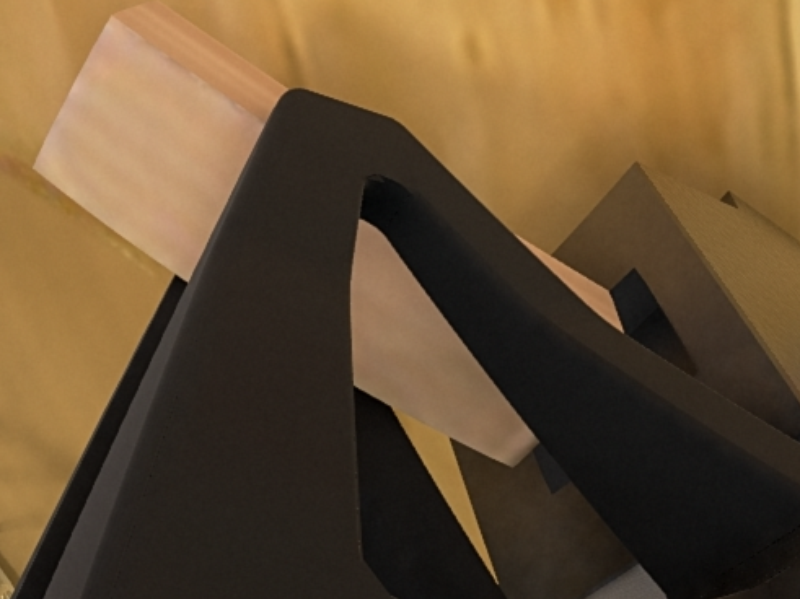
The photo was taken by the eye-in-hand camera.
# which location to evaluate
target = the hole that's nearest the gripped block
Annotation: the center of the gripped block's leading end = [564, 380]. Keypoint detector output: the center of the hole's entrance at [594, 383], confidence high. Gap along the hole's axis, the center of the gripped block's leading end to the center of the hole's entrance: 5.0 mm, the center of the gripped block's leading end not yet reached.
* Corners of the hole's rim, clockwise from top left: [507, 389], [634, 264], [701, 372], [551, 497]
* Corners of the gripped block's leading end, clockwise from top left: [610, 290], [629, 345], [514, 470], [510, 407]
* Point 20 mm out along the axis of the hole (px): [474, 358]
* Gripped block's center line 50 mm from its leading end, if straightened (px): [173, 275]
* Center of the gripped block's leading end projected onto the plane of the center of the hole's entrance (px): [591, 385]

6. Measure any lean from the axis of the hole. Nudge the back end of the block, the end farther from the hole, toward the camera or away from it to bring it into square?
Toward the camera

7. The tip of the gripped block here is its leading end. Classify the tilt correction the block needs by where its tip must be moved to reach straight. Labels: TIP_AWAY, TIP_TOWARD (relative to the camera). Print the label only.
TIP_AWAY

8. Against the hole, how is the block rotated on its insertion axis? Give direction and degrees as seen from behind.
Anticlockwise 7.8°

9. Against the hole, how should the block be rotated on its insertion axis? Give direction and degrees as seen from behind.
Clockwise 7.8°

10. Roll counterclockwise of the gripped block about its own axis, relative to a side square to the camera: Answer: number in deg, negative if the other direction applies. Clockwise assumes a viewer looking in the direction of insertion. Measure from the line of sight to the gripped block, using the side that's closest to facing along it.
-25.8

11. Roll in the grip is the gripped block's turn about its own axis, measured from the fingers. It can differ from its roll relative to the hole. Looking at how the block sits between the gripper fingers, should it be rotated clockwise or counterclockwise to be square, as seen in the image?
Clockwise

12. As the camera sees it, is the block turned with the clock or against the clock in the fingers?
against

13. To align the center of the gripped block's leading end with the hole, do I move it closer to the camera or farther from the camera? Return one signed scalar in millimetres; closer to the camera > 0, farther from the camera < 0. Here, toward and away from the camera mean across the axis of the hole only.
0

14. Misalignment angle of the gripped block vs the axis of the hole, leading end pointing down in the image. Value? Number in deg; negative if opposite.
15.7

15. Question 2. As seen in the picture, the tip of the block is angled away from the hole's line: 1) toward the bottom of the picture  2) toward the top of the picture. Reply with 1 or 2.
1
